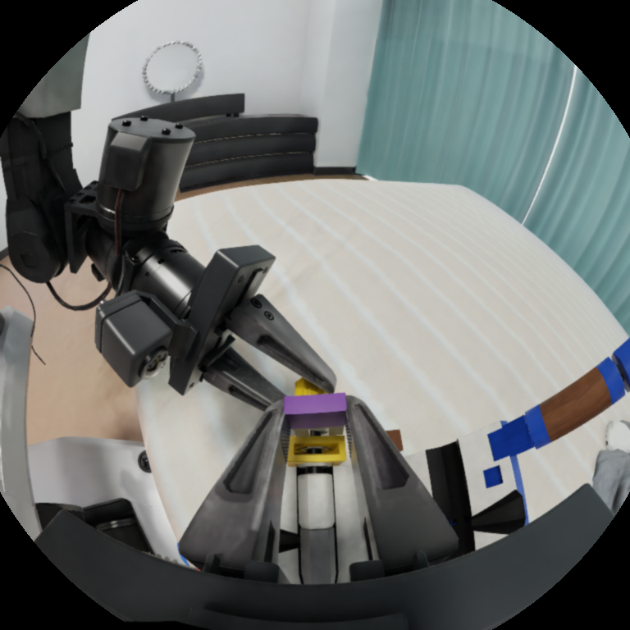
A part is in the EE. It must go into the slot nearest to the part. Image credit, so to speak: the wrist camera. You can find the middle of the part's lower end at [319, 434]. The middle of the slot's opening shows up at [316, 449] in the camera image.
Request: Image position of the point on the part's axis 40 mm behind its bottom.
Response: [315, 406]

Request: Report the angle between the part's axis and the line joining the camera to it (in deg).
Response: 17°

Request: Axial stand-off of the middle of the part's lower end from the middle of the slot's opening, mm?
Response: Unclear from nearly end-on: probably 2 to 18 mm. A side view would settle it.

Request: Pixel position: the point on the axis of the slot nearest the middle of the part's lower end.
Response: [318, 446]

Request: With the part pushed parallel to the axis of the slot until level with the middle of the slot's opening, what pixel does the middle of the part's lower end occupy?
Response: [318, 437]

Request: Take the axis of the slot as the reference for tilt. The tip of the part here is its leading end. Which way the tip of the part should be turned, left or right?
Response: It should be turned to the left.

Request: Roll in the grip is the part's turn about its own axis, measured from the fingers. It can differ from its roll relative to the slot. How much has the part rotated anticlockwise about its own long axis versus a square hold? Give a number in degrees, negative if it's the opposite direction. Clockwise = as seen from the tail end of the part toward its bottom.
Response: 1

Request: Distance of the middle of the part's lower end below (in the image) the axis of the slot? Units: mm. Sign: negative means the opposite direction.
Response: -6.7

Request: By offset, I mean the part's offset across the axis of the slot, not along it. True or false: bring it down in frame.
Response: True

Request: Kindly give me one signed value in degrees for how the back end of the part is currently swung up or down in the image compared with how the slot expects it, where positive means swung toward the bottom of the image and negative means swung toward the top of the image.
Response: -2°

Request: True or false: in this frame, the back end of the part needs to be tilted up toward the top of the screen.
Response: False

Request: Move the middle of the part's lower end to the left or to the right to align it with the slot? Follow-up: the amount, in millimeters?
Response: Left, 0.8 mm
